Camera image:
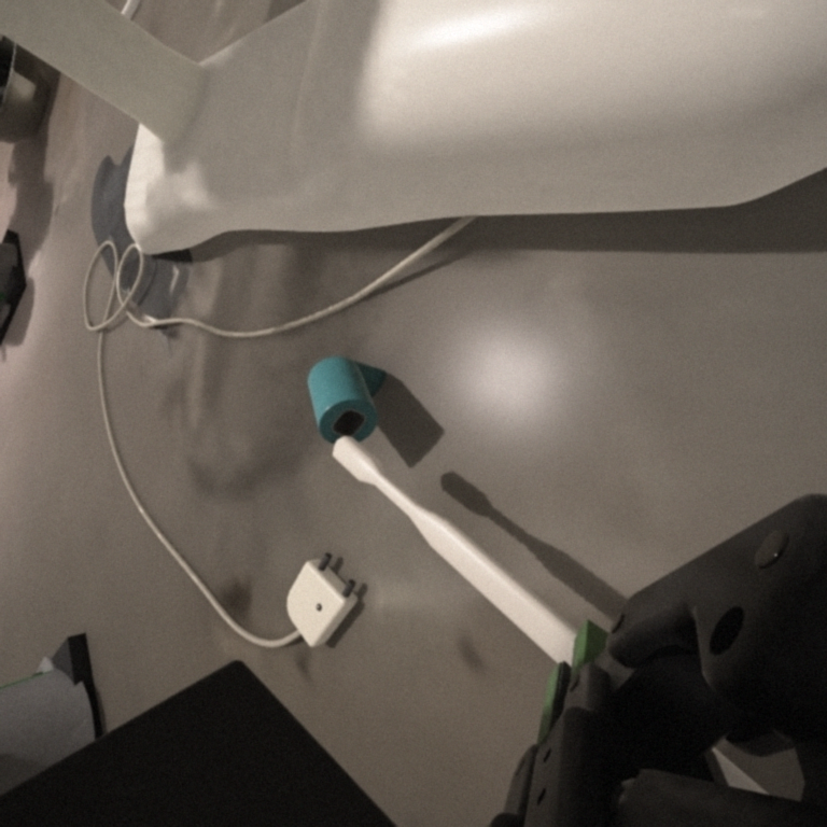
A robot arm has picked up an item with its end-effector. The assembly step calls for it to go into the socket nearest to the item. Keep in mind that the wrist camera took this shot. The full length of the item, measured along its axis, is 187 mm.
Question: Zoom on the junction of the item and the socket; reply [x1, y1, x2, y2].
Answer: [240, 350, 390, 500]
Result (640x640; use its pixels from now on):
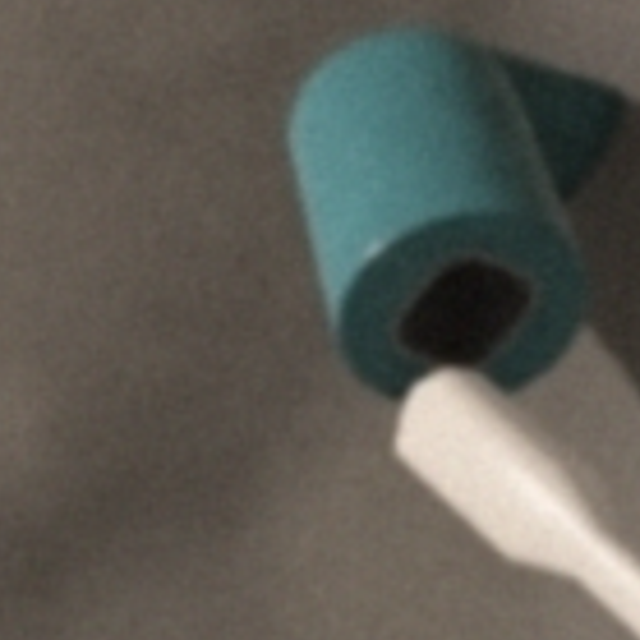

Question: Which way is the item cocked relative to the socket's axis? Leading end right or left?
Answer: Left

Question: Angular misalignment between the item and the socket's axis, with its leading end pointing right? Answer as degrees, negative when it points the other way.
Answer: -24

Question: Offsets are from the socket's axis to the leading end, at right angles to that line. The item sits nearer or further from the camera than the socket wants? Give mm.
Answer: Nearer, 3.2 mm.
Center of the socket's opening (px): [465, 314]
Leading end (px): [421, 398]
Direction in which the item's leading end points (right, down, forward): [-0.66, -0.46, 0.59]
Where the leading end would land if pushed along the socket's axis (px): [398, 312]
